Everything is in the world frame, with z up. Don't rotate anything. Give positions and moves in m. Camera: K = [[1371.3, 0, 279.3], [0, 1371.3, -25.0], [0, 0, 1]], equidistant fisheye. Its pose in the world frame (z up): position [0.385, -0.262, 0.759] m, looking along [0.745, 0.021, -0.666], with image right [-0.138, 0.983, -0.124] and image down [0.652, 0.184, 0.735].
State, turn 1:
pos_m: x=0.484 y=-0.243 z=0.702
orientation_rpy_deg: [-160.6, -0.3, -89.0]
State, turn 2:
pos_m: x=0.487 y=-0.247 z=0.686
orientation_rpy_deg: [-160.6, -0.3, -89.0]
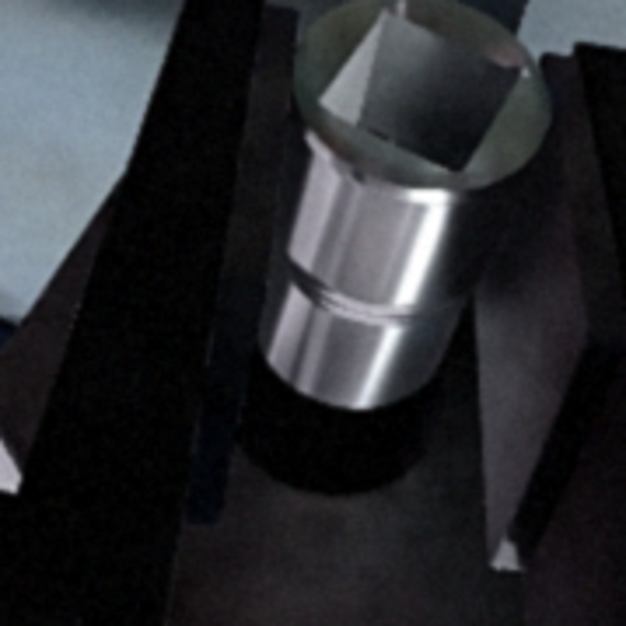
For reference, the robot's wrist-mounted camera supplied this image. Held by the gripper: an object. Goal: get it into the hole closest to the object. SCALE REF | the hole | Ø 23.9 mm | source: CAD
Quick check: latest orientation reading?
[-160.6, -0.3, -89.0]

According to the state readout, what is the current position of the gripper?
x=0.487 y=-0.247 z=0.686
